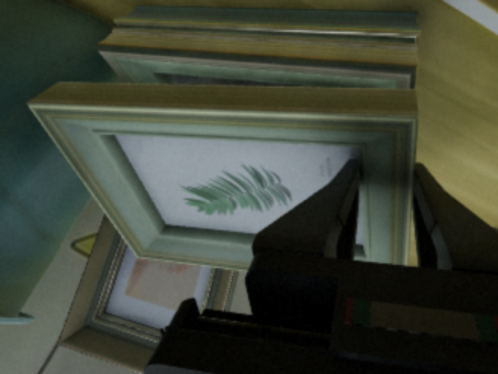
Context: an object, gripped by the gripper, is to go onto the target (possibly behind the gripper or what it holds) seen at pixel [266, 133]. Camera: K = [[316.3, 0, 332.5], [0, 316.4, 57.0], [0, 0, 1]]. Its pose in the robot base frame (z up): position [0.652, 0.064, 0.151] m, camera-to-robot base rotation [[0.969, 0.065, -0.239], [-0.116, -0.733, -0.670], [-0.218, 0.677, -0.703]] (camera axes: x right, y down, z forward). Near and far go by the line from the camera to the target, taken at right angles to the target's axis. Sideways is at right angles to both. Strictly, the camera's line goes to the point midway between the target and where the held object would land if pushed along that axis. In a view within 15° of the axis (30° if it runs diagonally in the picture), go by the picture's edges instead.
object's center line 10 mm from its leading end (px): (243, 193)
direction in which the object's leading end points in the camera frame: [0.15, -0.51, 0.85]
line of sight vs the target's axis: 62 degrees
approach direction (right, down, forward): [0.22, -0.68, 0.70]
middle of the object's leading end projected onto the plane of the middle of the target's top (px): (268, 134)
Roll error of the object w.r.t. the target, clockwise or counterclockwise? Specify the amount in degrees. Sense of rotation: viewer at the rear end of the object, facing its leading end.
0 degrees
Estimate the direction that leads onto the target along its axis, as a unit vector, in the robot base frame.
[0.00, 0.00, -1.00]
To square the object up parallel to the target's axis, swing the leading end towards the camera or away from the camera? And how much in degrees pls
14 degrees towards
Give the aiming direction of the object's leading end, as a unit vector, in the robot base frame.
[-0.09, -0.22, -0.97]
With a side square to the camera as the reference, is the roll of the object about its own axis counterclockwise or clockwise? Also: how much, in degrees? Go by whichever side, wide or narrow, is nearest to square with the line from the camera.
28 degrees counterclockwise
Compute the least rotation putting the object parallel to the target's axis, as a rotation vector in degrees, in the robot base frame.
[12, -5, 0]
